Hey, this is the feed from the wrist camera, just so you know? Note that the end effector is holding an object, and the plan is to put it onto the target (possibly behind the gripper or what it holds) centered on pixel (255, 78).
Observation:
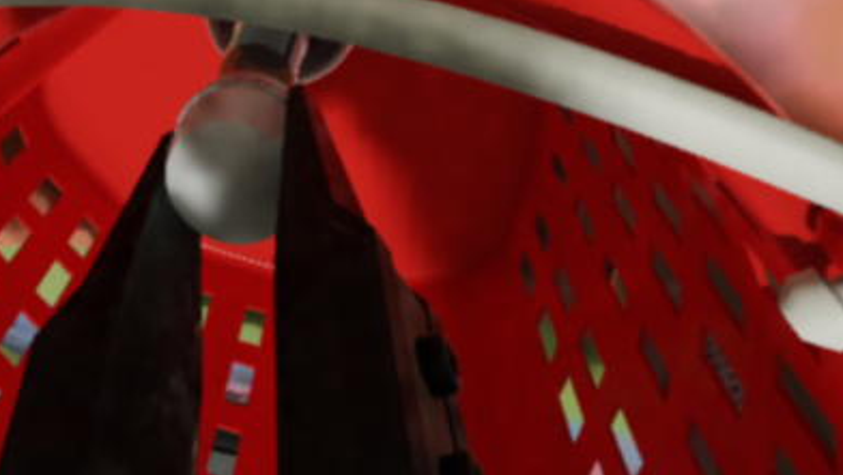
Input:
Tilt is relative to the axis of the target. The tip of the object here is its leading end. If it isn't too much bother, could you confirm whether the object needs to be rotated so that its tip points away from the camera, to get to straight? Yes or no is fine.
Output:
No
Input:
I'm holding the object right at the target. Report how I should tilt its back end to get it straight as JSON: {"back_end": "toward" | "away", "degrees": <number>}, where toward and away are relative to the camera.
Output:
{"back_end": "away", "degrees": 5.2}
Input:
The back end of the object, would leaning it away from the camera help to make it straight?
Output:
Yes
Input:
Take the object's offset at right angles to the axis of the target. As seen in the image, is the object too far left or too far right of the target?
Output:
Too far right
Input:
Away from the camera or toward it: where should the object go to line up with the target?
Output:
Toward it
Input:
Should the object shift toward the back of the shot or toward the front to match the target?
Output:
Toward the front
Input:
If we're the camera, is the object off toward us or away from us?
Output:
away from us
